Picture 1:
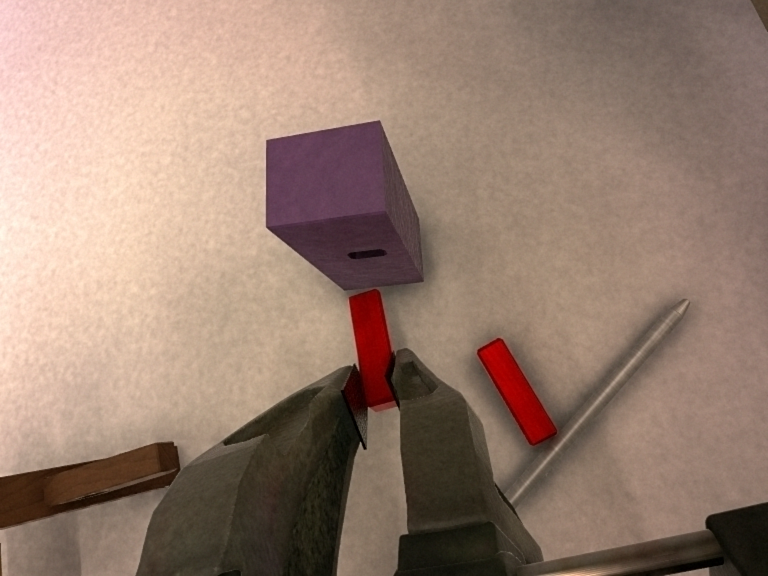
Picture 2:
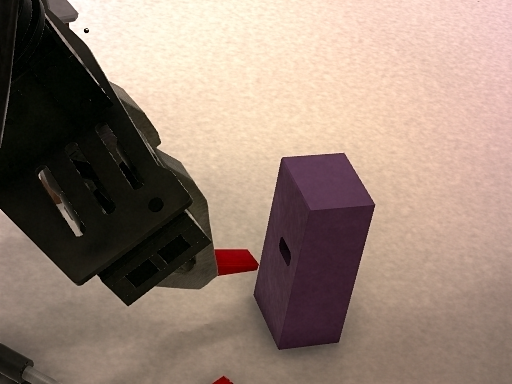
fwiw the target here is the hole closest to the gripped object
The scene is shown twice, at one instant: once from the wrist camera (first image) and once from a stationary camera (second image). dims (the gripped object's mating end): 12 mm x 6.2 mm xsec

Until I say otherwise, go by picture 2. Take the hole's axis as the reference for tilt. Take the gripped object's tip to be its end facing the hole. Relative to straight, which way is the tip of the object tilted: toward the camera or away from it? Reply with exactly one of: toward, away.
away
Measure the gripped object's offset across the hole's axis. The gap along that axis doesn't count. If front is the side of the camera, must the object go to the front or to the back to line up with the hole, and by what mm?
To the front, 7.0 mm.
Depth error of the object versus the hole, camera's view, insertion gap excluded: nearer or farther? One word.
farther
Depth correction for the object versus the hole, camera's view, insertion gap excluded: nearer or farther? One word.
nearer
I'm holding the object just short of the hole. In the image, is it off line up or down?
down
